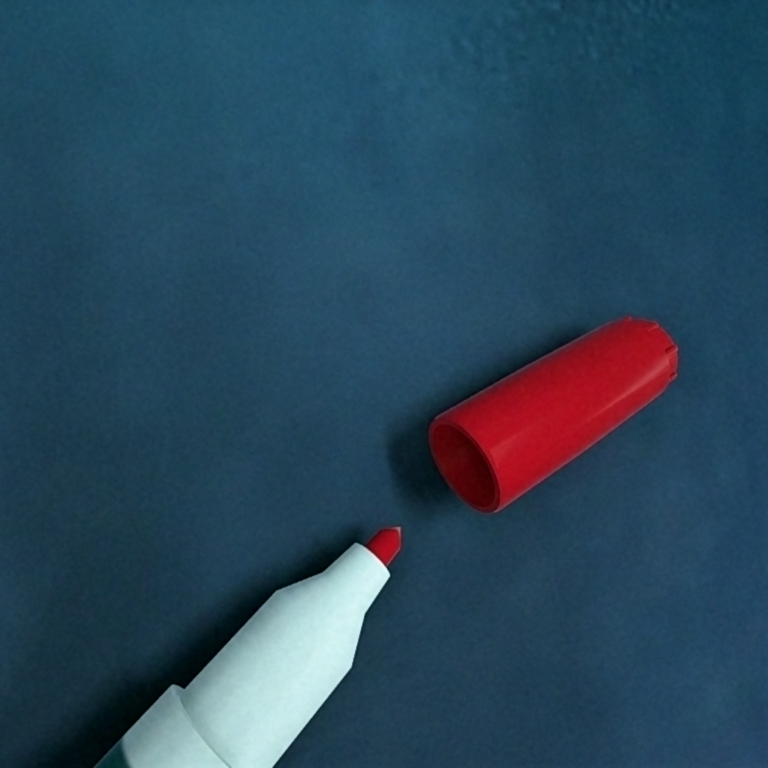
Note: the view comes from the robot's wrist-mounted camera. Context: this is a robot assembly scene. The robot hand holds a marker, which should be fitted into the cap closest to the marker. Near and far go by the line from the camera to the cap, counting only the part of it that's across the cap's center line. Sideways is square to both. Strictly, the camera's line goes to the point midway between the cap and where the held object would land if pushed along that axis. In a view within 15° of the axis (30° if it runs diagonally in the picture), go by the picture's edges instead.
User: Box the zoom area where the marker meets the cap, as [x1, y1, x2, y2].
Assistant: [200, 330, 610, 740]
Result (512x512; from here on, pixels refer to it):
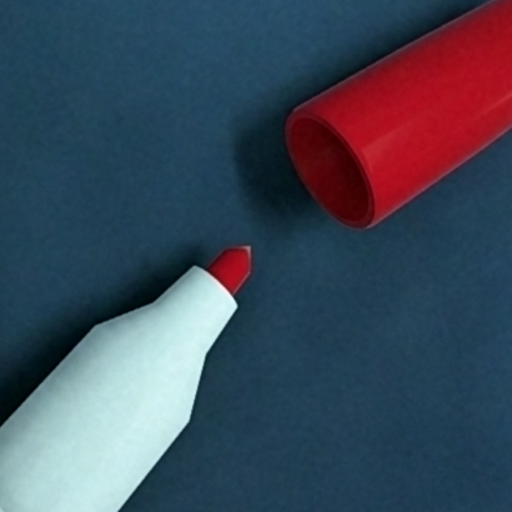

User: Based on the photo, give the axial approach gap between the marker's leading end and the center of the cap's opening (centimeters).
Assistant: 1.23 cm

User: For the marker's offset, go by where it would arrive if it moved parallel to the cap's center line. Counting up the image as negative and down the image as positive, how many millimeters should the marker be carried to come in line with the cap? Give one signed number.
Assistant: -2.7 mm

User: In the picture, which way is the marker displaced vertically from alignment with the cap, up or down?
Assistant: Down

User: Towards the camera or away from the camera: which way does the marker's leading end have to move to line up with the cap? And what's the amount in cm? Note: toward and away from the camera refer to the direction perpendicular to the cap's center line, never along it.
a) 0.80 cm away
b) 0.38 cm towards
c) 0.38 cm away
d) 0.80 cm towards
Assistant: b

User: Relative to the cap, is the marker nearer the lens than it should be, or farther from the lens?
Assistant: Farther

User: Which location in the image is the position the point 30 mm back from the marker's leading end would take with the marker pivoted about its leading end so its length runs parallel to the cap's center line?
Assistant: (13, 400)

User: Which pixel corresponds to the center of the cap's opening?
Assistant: (327, 169)

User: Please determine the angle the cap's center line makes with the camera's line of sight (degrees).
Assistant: 64 deg

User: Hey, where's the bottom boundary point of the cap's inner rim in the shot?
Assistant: (360, 220)

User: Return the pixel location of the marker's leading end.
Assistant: (250, 245)

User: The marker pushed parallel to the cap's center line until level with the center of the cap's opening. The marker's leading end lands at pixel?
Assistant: (328, 194)

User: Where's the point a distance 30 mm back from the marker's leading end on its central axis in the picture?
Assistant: (59, 467)

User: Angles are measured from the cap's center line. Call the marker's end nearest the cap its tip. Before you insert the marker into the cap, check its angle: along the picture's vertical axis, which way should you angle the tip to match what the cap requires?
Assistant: Down

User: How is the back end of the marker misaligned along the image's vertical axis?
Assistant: Tilted down

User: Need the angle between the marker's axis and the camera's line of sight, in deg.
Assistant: 74 deg

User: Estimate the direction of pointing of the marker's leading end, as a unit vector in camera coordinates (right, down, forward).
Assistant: [0.65, -0.62, 0.44]

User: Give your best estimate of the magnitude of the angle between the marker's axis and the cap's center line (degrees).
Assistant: 15 deg
